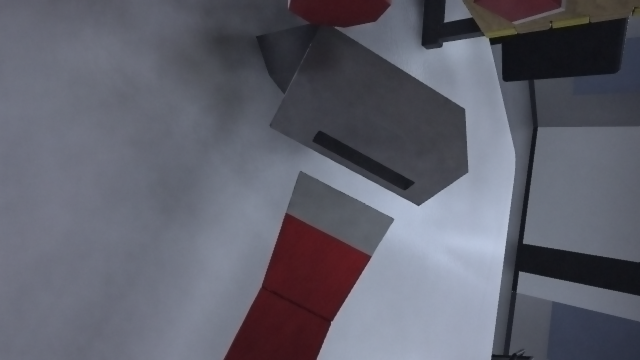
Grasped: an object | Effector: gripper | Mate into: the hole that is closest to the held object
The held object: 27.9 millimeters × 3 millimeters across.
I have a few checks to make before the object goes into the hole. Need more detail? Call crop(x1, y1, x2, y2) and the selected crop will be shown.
crop(230, 30, 560, 360)
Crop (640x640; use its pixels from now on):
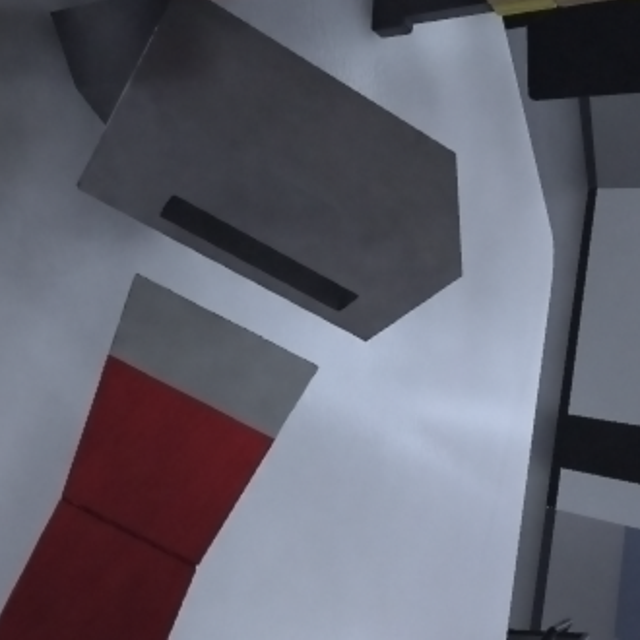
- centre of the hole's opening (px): [260, 256]
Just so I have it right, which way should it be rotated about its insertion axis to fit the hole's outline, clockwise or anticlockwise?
Clockwise
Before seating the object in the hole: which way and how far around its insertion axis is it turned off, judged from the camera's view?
counterclockwise 10°
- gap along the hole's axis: 7 mm
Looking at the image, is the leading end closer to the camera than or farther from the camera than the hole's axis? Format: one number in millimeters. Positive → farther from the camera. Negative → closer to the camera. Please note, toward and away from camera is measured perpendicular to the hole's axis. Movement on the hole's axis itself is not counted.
6
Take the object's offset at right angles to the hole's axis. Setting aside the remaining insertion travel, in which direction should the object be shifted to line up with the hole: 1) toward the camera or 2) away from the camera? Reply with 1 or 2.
1
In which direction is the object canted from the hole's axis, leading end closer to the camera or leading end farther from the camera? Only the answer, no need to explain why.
closer
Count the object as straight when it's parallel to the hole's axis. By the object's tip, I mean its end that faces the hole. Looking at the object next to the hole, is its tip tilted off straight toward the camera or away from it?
Its tip is tilted off toward the camera.
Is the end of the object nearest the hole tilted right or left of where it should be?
right
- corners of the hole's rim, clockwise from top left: [173, 193], [360, 296], [339, 312], [157, 215]
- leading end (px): [225, 322]
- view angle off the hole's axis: 46°
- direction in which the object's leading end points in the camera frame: [0.42, -0.81, 0.41]
